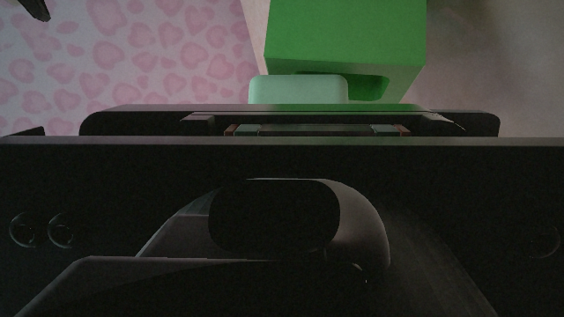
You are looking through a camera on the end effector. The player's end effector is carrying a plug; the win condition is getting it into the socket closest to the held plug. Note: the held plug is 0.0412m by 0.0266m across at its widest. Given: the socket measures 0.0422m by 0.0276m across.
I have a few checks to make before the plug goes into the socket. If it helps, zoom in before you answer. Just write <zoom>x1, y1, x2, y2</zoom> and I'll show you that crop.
<zoom>150, 0, 440, 290</zoom>
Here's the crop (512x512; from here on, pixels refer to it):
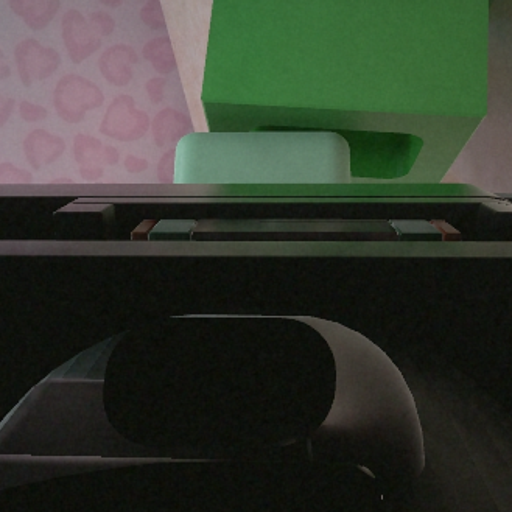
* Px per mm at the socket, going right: 3.9
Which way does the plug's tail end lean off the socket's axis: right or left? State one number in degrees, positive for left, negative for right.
-5
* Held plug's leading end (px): x=262, y=156
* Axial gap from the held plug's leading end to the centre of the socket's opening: 3.8 mm
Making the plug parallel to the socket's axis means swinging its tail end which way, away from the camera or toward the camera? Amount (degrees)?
6° away
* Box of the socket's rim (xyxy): [248, 123, 428, 180]
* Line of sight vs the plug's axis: 59°
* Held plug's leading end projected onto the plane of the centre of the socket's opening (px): x=263, y=142
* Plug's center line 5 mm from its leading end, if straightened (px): x=260, y=174
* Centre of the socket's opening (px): x=332, y=154
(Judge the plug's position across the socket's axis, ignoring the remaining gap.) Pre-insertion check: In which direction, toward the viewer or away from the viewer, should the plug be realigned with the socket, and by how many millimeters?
Away from the viewer, 4.2 mm
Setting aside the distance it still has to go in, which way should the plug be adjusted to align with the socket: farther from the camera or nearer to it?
Farther
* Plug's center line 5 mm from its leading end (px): x=262, y=173
